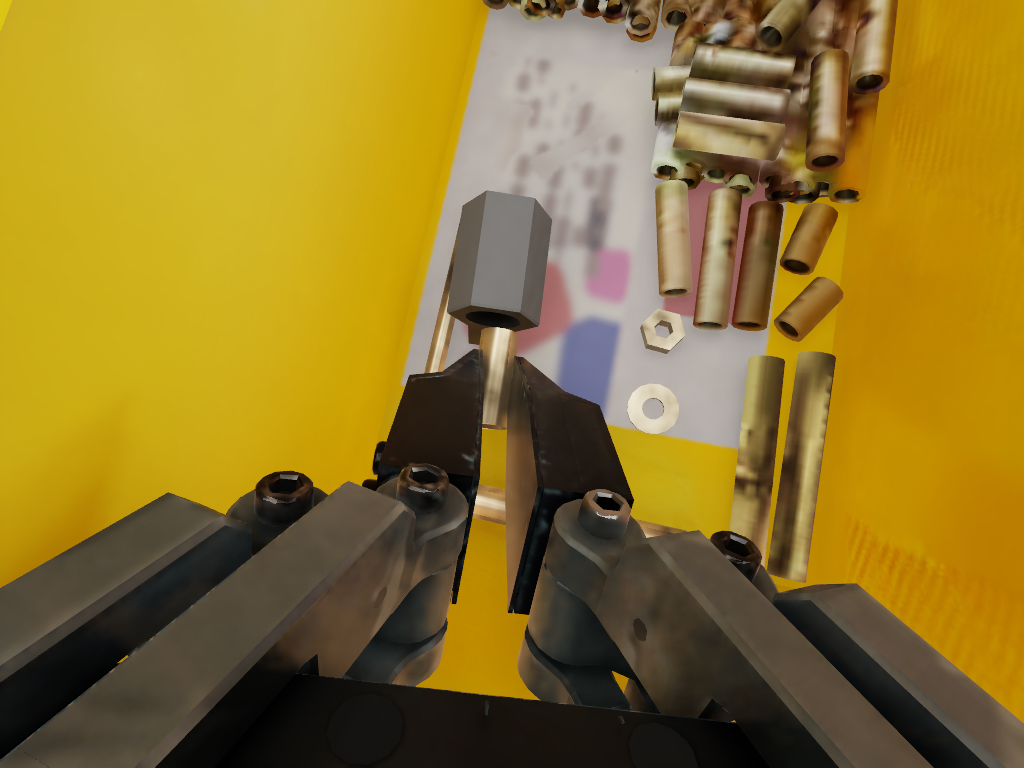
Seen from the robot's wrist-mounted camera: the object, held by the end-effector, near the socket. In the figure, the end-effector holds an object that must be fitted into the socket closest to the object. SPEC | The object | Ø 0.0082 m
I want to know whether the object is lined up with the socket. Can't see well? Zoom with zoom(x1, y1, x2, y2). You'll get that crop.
zoom(410, 290, 580, 460)
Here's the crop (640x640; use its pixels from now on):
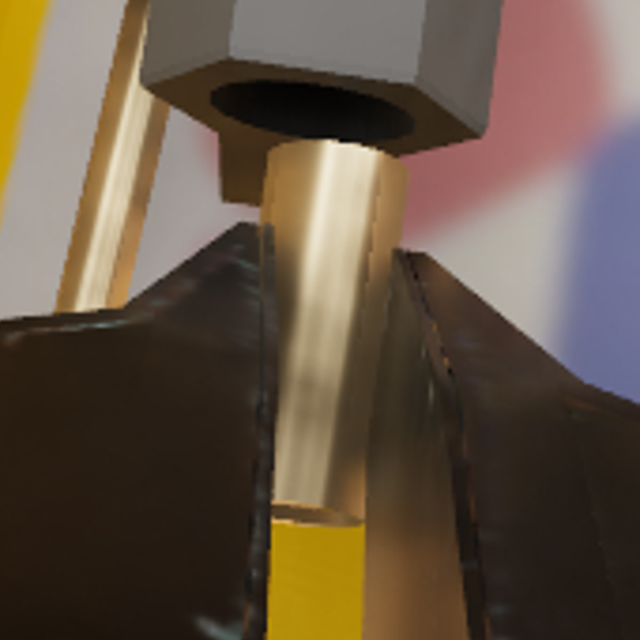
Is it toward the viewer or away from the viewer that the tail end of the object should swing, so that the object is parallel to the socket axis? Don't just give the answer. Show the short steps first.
If it were straight, the object would be seen about 76° from end-on
It's seen about 72° from end-on
Its tail end leans 76 - 72 = 4° toward the viewer, so its leading end points away from the viewer
Answer: away
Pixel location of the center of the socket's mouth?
[312, 112]
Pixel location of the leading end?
[338, 165]
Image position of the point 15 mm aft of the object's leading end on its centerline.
[304, 414]
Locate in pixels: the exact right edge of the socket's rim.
[417, 127]
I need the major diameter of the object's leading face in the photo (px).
142
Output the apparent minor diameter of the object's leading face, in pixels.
44
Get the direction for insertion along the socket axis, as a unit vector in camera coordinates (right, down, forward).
[0.13, -0.98, 0.16]
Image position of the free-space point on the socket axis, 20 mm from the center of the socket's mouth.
[267, 449]
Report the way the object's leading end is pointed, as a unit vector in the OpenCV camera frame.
[0.12, -0.97, 0.23]
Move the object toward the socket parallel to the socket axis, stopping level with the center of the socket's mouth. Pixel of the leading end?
[345, 116]
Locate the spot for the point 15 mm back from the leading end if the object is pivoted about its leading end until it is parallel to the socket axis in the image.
[305, 417]
